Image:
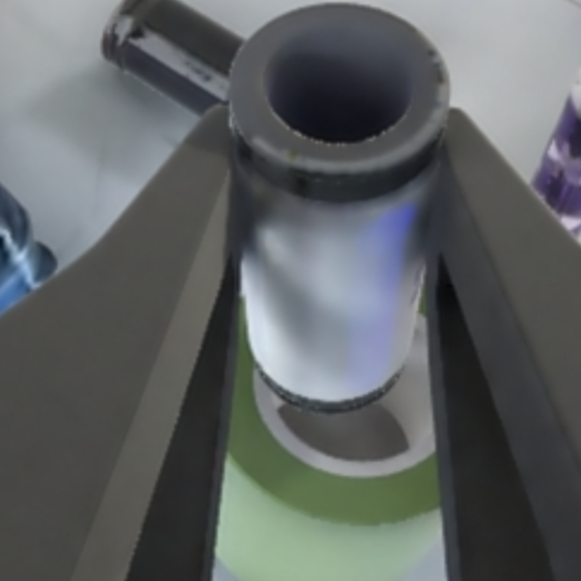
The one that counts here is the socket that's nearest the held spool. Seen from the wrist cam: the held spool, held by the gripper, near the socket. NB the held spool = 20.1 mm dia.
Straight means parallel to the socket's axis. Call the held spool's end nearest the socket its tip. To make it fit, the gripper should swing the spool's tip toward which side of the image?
Left
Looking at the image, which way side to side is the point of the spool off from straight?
Right
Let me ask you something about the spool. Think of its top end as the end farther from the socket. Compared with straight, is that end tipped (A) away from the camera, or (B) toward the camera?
B
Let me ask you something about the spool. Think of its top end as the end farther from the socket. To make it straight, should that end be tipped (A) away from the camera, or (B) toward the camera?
A
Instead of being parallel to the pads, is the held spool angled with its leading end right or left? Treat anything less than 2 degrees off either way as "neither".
neither
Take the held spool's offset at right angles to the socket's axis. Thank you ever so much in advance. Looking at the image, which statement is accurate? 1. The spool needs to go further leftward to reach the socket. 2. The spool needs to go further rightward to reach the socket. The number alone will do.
2
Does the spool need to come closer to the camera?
Yes.
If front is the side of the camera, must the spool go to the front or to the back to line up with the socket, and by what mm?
To the front, 3 mm.
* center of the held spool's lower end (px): [330, 347]
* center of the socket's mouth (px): [359, 382]
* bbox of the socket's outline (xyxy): [269, 306, 447, 462]
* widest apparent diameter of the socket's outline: 179 px
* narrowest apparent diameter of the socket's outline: 154 px
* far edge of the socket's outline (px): [379, 309]
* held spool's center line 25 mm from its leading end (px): [333, 255]
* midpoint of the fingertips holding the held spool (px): [335, 152]
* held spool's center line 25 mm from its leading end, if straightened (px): [354, 252]
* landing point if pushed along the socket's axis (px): [328, 353]
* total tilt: 5 degrees
